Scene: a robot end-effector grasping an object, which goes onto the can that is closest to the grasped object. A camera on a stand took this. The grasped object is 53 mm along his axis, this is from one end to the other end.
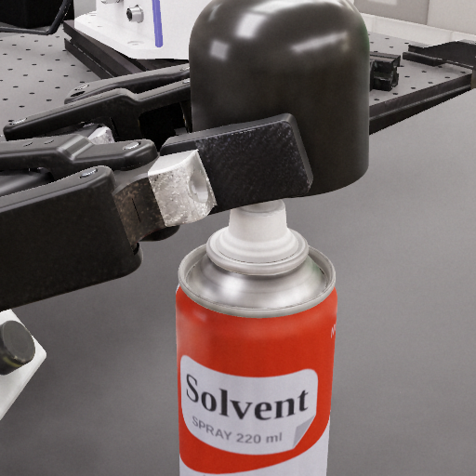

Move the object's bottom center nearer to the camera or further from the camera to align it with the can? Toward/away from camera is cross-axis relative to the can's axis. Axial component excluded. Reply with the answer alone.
nearer

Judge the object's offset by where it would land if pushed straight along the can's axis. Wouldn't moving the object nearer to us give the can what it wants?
Yes

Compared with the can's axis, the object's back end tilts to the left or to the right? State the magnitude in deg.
3 deg left

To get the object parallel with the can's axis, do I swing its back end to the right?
yes

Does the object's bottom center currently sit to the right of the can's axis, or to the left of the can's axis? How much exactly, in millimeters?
7 mm right

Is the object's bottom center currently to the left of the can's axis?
no
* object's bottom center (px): x=281, y=164
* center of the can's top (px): x=258, y=202
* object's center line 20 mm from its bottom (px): x=279, y=100
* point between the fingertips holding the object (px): x=325, y=119
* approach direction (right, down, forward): [-0.01, 0.89, 0.45]
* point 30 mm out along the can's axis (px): x=260, y=109
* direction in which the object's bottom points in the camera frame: [0.04, 0.90, 0.44]
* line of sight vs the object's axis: 69 deg
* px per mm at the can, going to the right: 3.3
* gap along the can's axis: 12 mm
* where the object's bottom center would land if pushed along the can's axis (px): x=280, y=200
